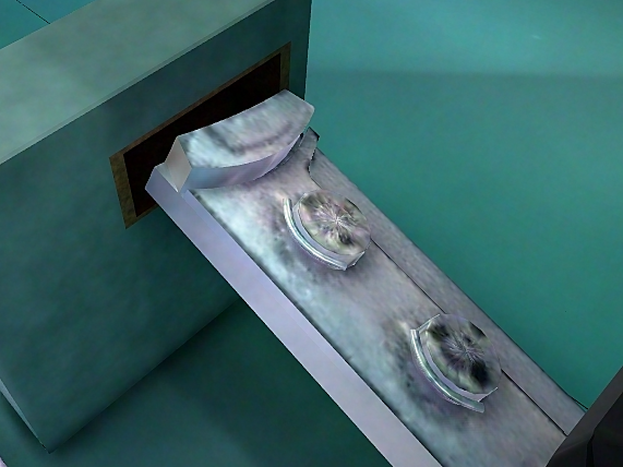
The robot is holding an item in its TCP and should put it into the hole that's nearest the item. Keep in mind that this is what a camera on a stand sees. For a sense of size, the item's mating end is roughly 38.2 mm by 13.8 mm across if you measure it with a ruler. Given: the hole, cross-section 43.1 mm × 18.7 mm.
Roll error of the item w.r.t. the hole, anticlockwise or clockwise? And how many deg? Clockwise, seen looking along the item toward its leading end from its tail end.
Clockwise, 17°
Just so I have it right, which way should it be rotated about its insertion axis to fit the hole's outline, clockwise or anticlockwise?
Anticlockwise
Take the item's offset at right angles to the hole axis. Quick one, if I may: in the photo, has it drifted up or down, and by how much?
Up, 1 mm
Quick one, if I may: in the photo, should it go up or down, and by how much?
Down, 1 mm
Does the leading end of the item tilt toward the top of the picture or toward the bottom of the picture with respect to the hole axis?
Up
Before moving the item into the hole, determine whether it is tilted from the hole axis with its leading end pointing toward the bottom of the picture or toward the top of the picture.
Up
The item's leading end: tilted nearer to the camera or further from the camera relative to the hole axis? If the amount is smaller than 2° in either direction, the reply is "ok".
Nearer
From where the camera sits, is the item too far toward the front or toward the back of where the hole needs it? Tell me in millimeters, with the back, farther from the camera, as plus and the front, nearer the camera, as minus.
-3 mm
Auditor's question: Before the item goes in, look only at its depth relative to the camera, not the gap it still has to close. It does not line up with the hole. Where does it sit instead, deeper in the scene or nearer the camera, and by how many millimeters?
Nearer the camera, 3 mm
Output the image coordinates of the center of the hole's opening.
(209, 133)
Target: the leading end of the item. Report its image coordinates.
(222, 134)
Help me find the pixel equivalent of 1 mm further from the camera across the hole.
2.6
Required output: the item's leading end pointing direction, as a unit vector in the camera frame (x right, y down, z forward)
[-0.65, -0.71, 0.26]
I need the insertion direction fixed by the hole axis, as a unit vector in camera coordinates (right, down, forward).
[-0.67, -0.54, 0.50]
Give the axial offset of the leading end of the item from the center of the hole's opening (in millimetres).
5 mm
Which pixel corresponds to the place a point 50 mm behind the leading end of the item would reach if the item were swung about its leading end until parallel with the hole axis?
(428, 278)
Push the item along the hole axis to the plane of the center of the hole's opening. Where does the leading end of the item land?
(205, 122)
